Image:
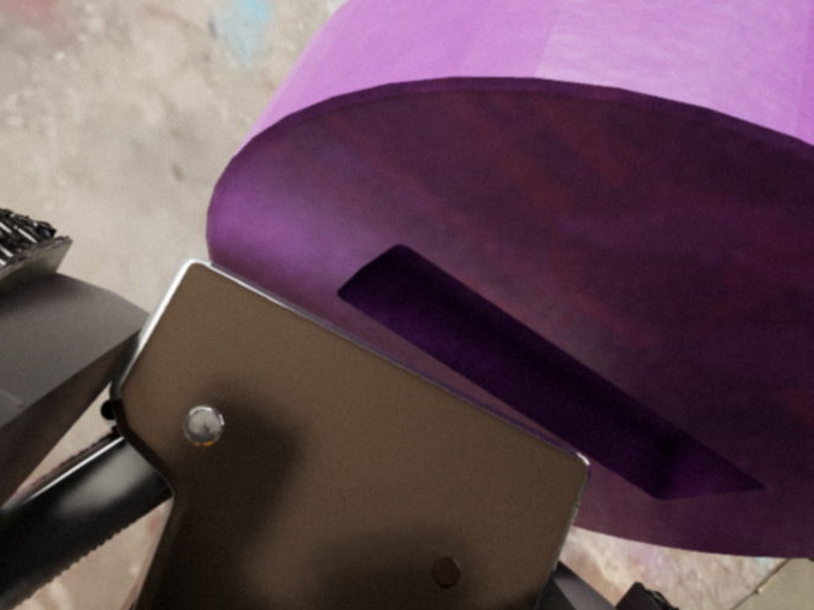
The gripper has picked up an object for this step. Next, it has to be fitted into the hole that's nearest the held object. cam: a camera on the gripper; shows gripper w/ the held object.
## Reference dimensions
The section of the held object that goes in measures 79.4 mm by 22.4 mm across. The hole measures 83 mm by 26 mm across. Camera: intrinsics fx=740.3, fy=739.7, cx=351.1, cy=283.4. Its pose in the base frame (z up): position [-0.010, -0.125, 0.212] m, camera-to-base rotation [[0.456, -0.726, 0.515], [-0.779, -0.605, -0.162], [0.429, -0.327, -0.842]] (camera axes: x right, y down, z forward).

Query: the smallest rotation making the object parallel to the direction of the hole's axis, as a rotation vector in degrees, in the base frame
[-1, 9, -3]

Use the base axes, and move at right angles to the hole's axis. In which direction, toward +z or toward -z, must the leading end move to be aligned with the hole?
+z

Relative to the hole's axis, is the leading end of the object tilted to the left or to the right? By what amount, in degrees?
right, 1°

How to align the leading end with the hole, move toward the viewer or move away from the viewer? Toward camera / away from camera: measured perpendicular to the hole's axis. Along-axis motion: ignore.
away

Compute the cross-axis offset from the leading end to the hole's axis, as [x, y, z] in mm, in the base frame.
[2.7, -27.6, 9.2]

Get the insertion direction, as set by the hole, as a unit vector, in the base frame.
[1.00, 0.10, 0.00]

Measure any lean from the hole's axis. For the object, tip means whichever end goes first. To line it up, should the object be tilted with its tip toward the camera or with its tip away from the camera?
Tilt it 9° with its tip away from the camera.

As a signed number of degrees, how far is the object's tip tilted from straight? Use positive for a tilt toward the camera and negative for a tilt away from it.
+9°

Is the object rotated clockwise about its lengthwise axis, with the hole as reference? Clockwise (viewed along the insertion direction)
no
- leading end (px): [384, 360]
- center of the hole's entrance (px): [546, 388]
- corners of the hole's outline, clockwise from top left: [331, 292], [397, 239], [769, 488], [658, 500]
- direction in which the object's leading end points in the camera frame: [0.40, -0.85, 0.35]
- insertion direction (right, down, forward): [0.38, -0.78, 0.50]
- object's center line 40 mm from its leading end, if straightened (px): [292, 575]
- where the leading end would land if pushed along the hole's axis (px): [400, 324]
